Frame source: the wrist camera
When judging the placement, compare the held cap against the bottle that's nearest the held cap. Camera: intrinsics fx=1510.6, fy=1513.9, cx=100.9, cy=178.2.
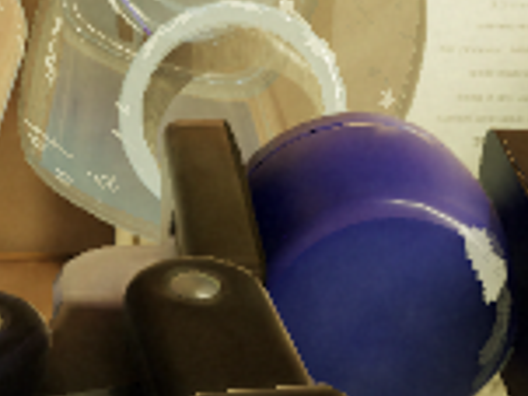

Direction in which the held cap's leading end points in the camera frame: [-0.03, -0.42, 0.91]
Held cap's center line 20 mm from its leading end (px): (381, 318)
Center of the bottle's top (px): (240, 148)
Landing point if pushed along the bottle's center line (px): (310, 147)
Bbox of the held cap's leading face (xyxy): [215, 107, 475, 341]
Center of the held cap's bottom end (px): (345, 228)

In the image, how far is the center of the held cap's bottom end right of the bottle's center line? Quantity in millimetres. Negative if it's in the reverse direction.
9

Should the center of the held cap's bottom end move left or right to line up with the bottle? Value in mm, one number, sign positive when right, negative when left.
-9

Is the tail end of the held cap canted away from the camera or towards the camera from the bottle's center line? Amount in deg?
Away, 9°

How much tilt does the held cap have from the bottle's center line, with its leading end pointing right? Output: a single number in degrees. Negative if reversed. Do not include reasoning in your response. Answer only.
0
